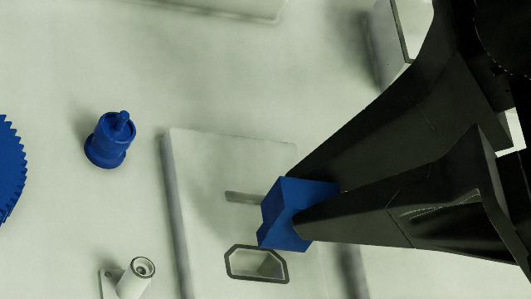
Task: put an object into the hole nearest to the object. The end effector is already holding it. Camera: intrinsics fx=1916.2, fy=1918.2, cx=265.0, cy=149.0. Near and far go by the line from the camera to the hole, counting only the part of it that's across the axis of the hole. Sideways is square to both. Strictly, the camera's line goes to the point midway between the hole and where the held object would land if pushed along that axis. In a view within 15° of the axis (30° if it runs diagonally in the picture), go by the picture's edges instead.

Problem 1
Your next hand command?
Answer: Shift the object 2.0 mm left and 1.4 mm farther from the camera. Then guide it straight in.
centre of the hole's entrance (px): (256, 263)
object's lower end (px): (279, 240)
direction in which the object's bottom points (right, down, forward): [-0.39, 0.58, 0.72]
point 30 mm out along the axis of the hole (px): (291, 212)
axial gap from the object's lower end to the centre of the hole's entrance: 17.7 mm
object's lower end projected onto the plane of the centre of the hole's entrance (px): (259, 269)
